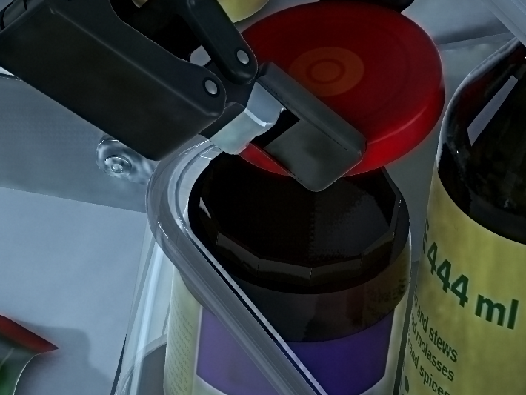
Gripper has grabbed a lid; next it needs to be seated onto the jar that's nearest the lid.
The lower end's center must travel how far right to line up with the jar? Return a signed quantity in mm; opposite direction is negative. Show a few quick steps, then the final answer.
Lower end at [329, 101], jar at [301, 195]
Gap along the axis ≈ 39.3 mm
Pushed straight on, it lands at [313, 203]
Its miss has a component of 13.7 px right
Scale that way ≈ 3.52 px/mm
Offset = 13.7 / 3.52 = 3.9 mm
Final answer: -3.9
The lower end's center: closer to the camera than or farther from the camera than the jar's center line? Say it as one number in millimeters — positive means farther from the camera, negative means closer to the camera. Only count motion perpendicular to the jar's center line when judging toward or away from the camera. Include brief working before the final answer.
Lower end at [329, 101], jar at [301, 195]
Gap along the axis ≈ 39.3 mm
Pushed straight on, it lands at [313, 203]
Its miss has a component of 6.2 px closer to the camera
Scale that way ≈ 2.41 px/mm
Offset = 6.2 / 2.41 = 2.6 mm
Final answer: -2.6
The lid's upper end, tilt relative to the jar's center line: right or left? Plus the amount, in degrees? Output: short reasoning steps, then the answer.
Lower end at [329, 101]
10 mm back along its center line: [326, 74]
If it were straight, that would be at [333, 74]
The difference has a component of 7.6 px left
At about 3.65 px/mm, that's 7.6 / 3.65 = 2.1 mm
Its upper end leans asin(2.1 / 10) = 12° that way, so its lower end points right
Final answer: Left, 12°
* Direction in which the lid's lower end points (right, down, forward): [0.13, 0.74, 0.66]
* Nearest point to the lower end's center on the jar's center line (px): [316, 93]
